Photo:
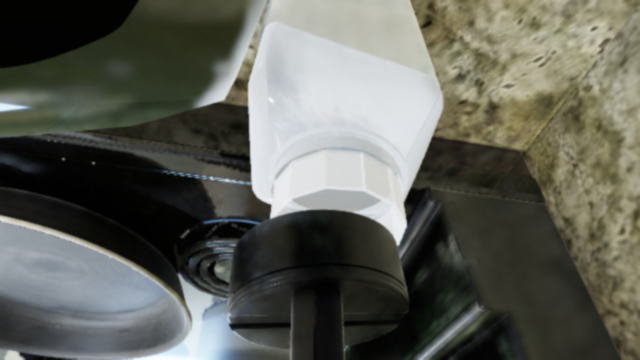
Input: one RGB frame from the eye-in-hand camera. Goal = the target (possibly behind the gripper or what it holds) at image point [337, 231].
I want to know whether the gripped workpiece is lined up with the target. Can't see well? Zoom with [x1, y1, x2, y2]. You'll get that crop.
[130, 20, 470, 360]
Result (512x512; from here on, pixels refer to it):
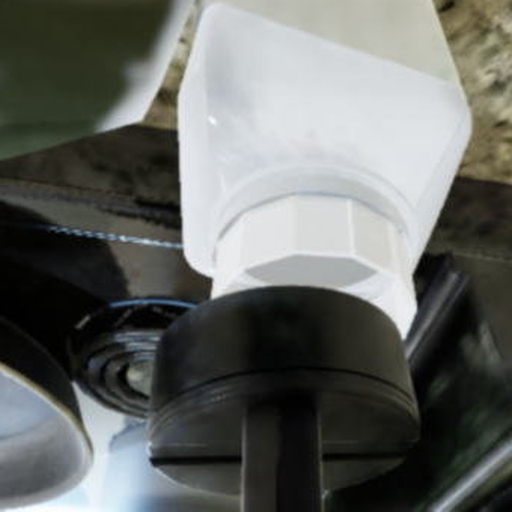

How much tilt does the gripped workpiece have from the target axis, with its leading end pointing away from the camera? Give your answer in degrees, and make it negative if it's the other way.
-1

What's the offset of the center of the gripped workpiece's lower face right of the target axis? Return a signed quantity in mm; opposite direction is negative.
-7.6

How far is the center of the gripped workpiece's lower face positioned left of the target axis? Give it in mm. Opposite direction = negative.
+7.6

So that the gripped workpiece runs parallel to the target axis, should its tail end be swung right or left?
left

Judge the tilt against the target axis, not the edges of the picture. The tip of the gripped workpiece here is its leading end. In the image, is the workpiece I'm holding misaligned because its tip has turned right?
No

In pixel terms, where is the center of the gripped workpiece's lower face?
[279, 357]

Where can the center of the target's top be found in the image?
[312, 318]

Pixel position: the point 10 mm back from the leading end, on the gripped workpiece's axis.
[281, 399]

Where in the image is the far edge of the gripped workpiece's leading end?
[280, 411]

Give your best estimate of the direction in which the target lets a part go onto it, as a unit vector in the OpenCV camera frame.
[0.02, -0.73, 0.68]

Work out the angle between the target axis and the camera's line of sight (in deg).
55°

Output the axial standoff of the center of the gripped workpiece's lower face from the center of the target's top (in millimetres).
11.0 mm

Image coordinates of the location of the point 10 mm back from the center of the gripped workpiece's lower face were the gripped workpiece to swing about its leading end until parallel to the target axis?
[277, 398]

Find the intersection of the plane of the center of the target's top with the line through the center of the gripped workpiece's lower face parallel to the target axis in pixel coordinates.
[280, 317]
